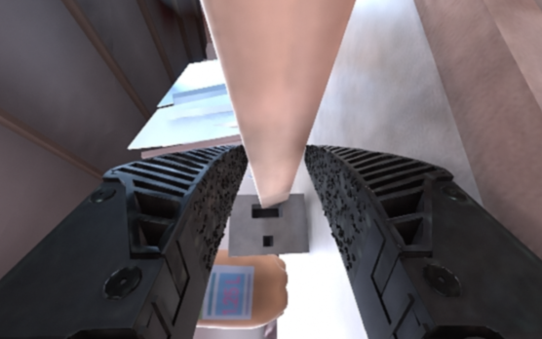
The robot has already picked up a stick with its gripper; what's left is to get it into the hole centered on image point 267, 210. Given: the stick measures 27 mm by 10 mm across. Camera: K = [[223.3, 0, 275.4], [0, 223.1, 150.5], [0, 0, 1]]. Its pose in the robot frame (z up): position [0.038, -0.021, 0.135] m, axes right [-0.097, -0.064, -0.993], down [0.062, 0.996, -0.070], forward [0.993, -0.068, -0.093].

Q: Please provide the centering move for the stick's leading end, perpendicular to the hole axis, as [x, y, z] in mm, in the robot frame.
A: [-3.7, 10.4, 5.7]

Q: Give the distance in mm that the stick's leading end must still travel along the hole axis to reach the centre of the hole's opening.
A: Unclear from nearly end-on: probably 0 to 11 mm. A side view would help.
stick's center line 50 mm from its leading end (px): (273,187)
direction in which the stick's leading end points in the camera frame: [-0.01, 0.38, 0.92]

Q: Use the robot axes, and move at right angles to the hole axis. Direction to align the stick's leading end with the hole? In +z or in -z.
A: +z

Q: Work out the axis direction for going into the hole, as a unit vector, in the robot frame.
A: [0.94, 0.33, 0.00]

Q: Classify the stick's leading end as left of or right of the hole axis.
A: right

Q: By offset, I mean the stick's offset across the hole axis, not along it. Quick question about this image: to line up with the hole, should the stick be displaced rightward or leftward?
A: It should be displaced leftward.

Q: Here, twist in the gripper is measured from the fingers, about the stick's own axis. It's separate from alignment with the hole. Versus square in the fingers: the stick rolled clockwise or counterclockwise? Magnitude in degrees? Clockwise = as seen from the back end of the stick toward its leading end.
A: counterclockwise, 20°
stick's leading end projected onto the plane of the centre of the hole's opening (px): (273,199)

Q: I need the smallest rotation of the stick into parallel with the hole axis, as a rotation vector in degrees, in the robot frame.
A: [2, -5, 1]
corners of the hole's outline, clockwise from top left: (251,204), (282,203), (283,217), (251,218)

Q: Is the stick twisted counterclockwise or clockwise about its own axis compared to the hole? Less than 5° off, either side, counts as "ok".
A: counterclockwise

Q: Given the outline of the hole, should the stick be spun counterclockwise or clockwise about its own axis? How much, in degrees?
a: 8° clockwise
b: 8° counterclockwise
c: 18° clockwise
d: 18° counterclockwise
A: c

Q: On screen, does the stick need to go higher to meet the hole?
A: No
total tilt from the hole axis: 6°
